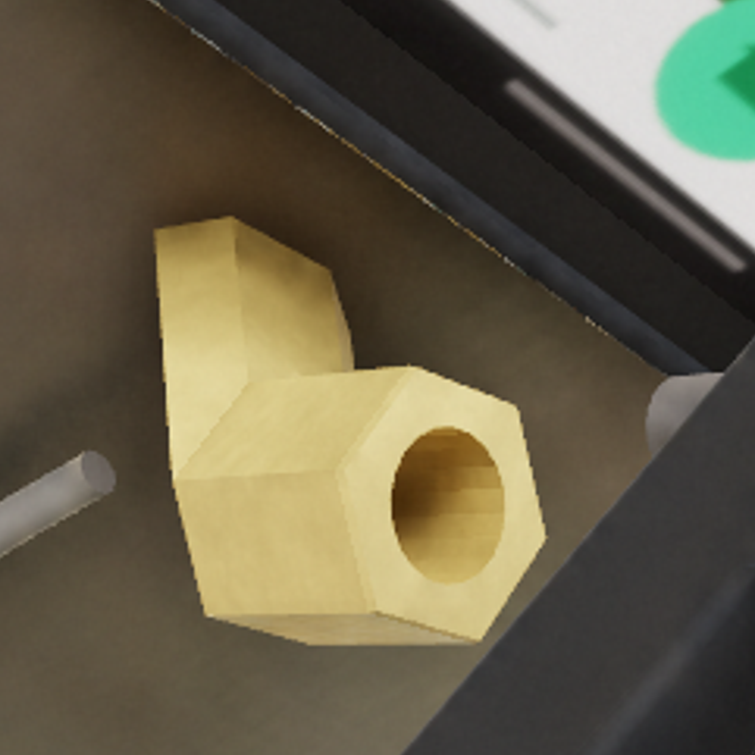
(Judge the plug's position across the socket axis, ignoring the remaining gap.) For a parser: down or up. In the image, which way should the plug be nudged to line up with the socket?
down

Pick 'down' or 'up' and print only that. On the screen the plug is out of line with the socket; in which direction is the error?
up

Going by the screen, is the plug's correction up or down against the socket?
The correction is down on the screen.

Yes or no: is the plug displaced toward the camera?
Yes
